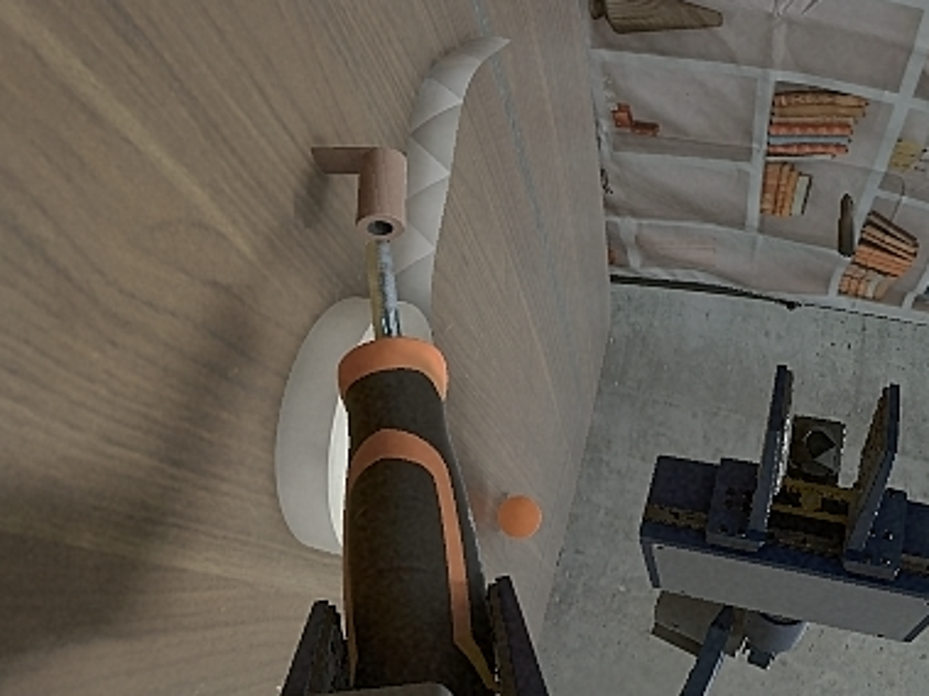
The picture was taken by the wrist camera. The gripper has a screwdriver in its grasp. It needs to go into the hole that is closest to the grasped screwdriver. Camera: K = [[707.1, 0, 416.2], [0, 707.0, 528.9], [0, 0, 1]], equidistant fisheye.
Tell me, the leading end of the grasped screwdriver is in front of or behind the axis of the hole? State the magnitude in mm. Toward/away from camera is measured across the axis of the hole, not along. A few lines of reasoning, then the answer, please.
Leading end at (378, 247), hole at (380, 228)
Gap along the axis ≈ 12.2 mm
Pushed straight in, it lands at (379, 218)
Its miss has a component of 10.3 px toward the viewer
Scale that way ≈ 1.57 px/mm
Offset = 10.3 / 1.57 = 6.6 mm
Answer: In front, 6.6 mm

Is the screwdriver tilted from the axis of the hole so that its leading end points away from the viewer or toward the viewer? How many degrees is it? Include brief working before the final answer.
If it were straight, the screwdriver would be seen about 58° from end-on
It's seen about 46° from end-on
Its rear end leans 58 - 46 = 12° toward the viewer, so its leading end points away from the viewer
Answer: Away, 12 deg

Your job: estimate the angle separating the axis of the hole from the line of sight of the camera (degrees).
56 deg
